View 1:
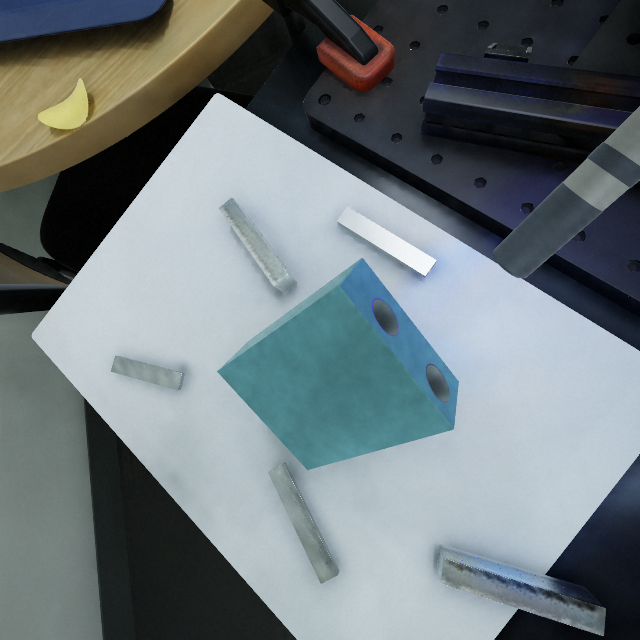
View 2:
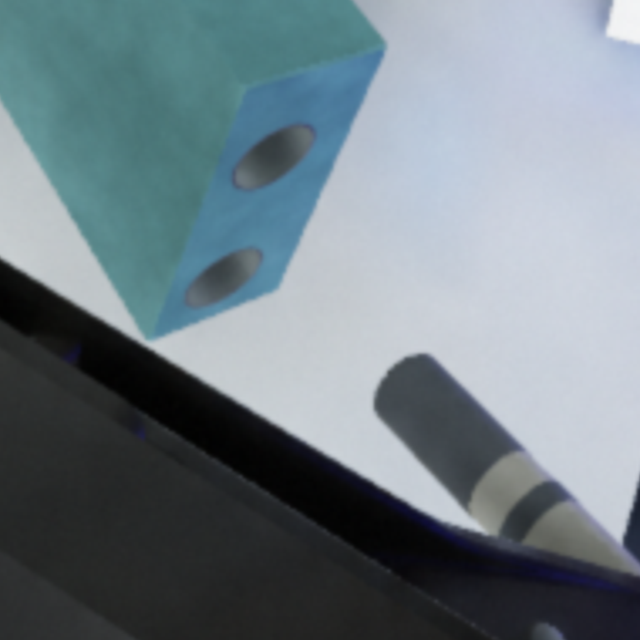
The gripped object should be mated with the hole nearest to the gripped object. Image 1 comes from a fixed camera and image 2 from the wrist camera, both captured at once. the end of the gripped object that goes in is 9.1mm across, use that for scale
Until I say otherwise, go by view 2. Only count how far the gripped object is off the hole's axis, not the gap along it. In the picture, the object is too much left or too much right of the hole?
Too much left

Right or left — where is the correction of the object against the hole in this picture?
Right

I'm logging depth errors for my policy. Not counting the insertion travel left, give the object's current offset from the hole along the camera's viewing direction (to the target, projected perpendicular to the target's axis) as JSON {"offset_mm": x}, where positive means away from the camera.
{"offset_mm": 1.8}

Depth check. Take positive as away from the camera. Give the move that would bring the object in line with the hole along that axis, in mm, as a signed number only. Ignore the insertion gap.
-1.8

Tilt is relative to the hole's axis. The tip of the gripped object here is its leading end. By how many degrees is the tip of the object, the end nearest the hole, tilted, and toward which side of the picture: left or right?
8° to the left

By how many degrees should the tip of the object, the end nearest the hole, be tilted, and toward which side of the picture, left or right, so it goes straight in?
8° to the right

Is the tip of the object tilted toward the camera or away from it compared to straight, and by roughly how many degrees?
Away from the camera, 16°

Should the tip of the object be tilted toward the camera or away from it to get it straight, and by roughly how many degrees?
Toward the camera, 16°
